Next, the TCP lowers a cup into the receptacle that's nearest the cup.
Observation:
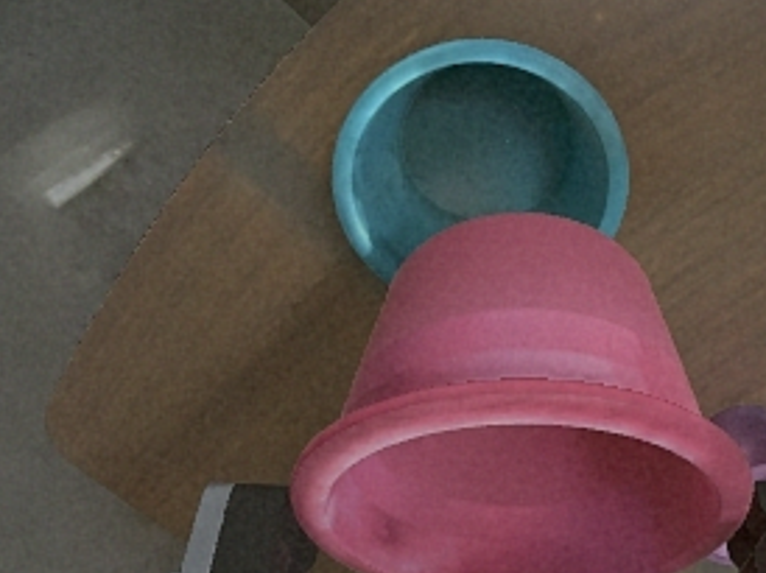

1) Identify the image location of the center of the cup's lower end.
(520, 317)
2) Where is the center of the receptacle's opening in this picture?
(478, 189)
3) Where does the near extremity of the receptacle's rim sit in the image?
(484, 61)
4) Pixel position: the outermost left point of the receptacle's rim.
(350, 188)
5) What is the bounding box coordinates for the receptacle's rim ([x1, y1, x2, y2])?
[350, 61, 607, 300]
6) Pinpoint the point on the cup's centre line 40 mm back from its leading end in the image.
(521, 500)
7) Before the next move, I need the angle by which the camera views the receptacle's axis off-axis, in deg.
20°
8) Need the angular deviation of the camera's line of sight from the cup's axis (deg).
45°
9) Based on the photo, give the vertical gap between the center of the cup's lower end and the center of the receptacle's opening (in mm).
42 mm
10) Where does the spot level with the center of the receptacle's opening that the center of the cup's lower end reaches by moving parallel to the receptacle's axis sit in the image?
(517, 230)
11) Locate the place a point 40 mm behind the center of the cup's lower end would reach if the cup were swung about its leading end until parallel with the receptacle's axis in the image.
(524, 465)
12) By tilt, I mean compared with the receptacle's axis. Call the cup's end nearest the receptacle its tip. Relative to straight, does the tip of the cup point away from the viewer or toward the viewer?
toward
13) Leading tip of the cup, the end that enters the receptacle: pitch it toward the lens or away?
Away
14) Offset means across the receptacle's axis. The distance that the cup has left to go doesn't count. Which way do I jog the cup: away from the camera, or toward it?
toward
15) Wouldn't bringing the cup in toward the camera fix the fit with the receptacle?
Yes
